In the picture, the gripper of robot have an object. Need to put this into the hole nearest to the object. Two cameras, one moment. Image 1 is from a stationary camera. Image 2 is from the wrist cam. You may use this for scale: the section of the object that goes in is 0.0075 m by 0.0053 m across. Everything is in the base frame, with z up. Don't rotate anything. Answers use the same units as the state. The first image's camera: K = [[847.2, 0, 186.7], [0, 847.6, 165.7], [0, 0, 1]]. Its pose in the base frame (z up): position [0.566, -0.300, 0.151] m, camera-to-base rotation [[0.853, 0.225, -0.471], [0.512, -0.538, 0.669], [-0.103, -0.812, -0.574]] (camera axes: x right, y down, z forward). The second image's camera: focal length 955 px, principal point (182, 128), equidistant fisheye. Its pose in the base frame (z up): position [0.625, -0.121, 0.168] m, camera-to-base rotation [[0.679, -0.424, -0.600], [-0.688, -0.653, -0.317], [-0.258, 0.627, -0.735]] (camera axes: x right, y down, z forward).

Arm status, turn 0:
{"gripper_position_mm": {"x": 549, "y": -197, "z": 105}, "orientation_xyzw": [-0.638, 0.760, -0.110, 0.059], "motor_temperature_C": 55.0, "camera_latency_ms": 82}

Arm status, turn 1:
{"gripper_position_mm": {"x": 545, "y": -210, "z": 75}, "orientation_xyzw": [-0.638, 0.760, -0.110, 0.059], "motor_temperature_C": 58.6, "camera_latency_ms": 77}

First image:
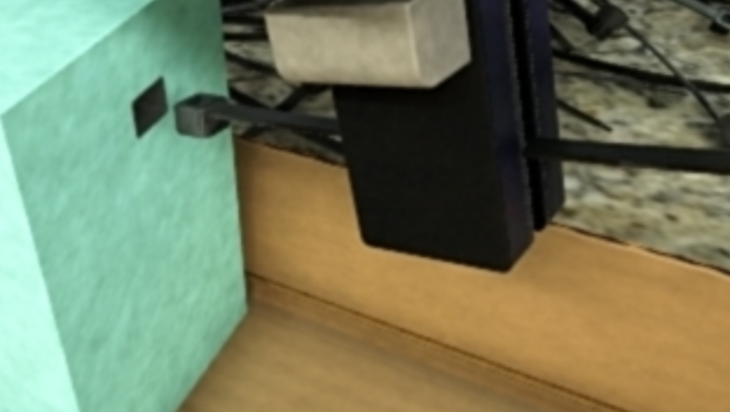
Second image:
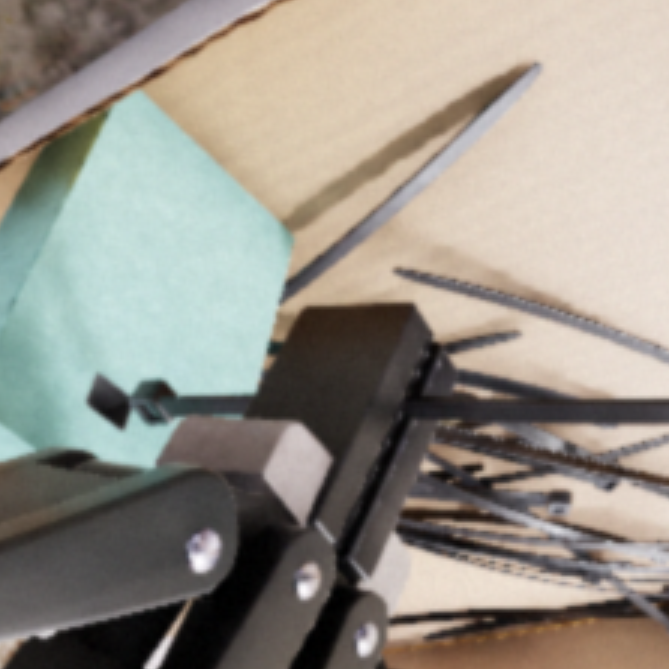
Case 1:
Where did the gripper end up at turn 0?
{"x": 549, "y": -197, "z": 105}

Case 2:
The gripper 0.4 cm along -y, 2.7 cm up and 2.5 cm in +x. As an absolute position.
{"x": 570, "y": -214, "z": 102}

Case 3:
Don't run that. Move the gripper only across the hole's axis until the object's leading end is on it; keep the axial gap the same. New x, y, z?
{"x": 545, "y": -209, "z": 73}
